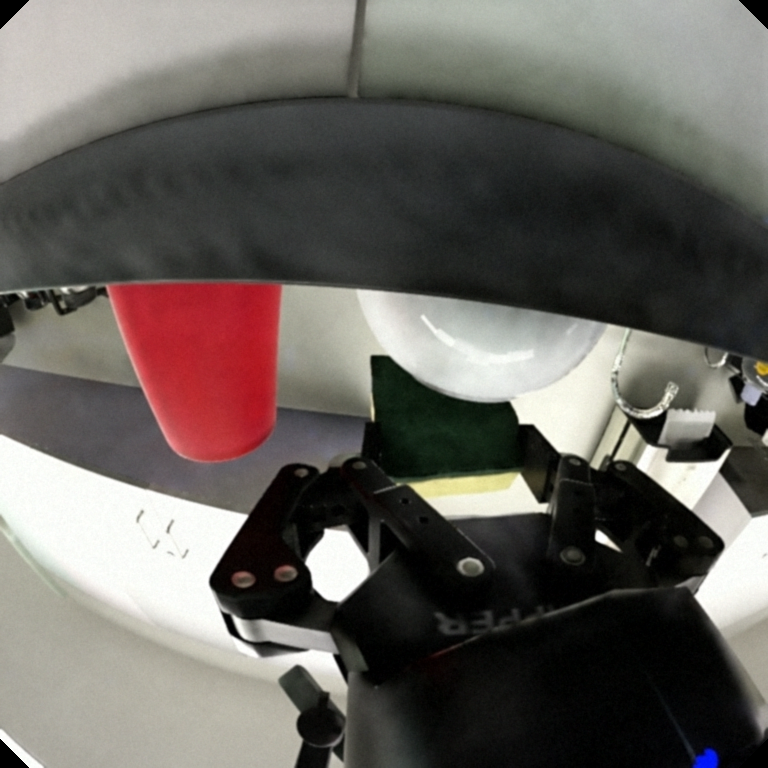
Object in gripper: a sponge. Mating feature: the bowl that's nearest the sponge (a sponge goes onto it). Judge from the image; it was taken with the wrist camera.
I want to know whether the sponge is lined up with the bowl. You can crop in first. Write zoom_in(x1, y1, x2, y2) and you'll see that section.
zoom_in(280, 290, 580, 590)
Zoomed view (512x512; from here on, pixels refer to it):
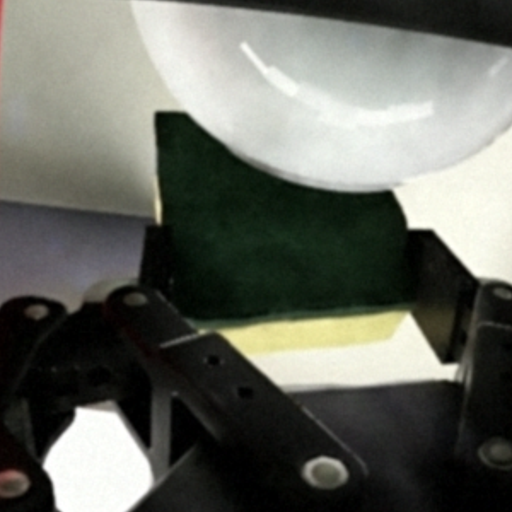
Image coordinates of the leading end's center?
(283, 194)
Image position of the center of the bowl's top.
(321, 131)
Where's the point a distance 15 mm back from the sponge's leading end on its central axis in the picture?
(274, 226)
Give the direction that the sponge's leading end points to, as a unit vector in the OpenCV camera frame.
[0.04, -0.70, -0.71]
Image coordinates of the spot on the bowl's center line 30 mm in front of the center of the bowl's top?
(303, 219)
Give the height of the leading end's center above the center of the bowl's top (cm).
1.9
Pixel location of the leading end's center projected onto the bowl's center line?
(310, 187)
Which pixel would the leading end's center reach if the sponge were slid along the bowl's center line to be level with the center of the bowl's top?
(293, 137)
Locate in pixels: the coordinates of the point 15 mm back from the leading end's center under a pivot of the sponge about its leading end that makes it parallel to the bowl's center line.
(274, 236)
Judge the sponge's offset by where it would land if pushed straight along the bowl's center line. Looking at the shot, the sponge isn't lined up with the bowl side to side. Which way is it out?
Left
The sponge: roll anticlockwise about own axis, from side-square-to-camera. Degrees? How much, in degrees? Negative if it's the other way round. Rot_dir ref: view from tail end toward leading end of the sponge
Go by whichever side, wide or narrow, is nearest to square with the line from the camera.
-21
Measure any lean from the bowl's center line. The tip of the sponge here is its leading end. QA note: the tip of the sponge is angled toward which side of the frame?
Right
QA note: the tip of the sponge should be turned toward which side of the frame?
Left
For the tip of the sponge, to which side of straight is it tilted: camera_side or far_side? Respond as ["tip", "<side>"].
["tip", "camera_side"]
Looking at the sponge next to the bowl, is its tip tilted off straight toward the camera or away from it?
Its tip is tilted off toward the camera.
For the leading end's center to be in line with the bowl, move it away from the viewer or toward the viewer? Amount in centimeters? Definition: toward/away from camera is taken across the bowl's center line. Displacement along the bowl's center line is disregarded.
0.7 cm away
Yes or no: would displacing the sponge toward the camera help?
No
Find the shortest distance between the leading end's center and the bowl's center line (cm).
1.0
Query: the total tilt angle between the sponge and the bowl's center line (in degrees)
16
